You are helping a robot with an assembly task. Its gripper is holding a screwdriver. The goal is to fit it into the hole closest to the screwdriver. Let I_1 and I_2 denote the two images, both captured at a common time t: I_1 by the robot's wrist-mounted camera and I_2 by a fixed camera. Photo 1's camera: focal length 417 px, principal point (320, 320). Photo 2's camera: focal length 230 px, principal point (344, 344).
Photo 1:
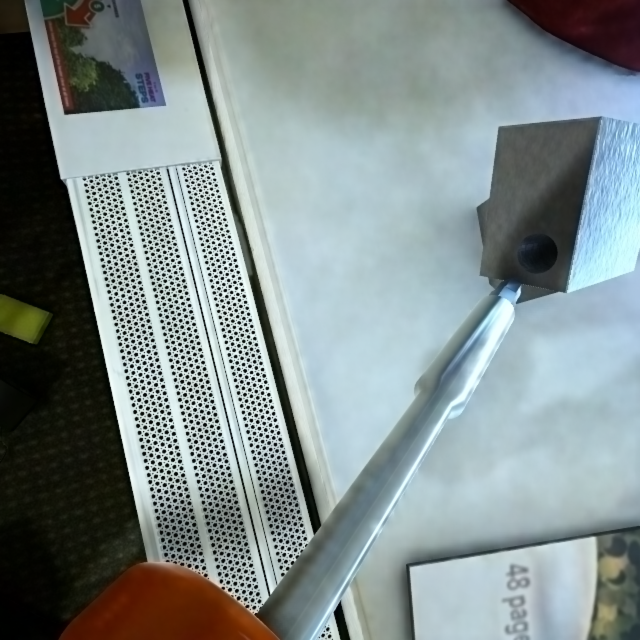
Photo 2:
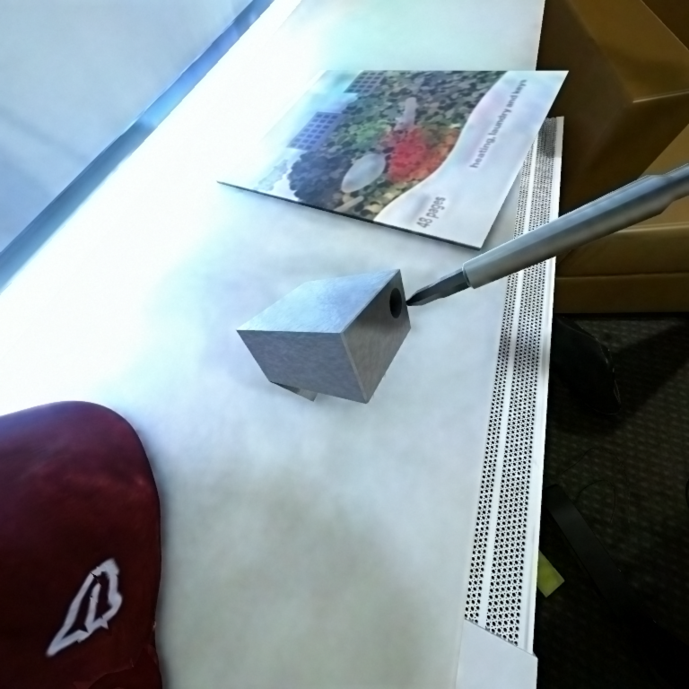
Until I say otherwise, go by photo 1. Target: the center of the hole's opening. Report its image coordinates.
(536, 253)

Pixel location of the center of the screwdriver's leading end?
(514, 281)

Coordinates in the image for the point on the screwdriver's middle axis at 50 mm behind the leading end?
(455, 371)

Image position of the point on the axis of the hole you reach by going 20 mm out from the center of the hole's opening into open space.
(493, 262)

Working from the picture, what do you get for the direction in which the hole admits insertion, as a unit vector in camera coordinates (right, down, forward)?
[0.80, -0.19, 0.57]

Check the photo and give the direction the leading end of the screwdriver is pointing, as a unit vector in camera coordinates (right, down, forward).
[0.56, -0.40, 0.72]

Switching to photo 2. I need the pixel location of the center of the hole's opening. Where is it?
(396, 303)

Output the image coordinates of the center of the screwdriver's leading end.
(407, 303)

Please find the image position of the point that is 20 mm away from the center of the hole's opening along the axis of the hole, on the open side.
(460, 299)

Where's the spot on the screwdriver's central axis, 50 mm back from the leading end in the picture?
(594, 220)

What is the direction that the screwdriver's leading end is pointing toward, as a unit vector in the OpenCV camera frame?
[-0.74, 0.29, 0.61]

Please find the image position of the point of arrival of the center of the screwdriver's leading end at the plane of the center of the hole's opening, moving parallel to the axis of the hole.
(406, 303)

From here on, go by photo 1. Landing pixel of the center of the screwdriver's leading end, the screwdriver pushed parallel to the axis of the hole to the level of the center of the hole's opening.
(515, 281)

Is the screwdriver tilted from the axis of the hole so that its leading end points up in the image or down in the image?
Up

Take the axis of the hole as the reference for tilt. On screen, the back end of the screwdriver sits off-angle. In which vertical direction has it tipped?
Down

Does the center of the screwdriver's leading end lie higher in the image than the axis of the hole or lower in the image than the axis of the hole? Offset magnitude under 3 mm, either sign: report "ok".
Lower

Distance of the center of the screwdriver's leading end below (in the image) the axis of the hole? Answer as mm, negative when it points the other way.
5.9

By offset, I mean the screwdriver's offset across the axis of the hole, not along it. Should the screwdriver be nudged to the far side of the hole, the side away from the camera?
No

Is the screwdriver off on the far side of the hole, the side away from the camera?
Yes

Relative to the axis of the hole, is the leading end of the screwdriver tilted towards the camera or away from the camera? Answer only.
Away

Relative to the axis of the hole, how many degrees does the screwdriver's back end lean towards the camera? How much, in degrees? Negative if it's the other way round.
14

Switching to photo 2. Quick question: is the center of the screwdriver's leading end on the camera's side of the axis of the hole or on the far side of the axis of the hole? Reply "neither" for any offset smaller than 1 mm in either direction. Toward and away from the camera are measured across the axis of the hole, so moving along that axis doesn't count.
Far side

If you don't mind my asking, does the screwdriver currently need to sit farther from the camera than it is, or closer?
closer
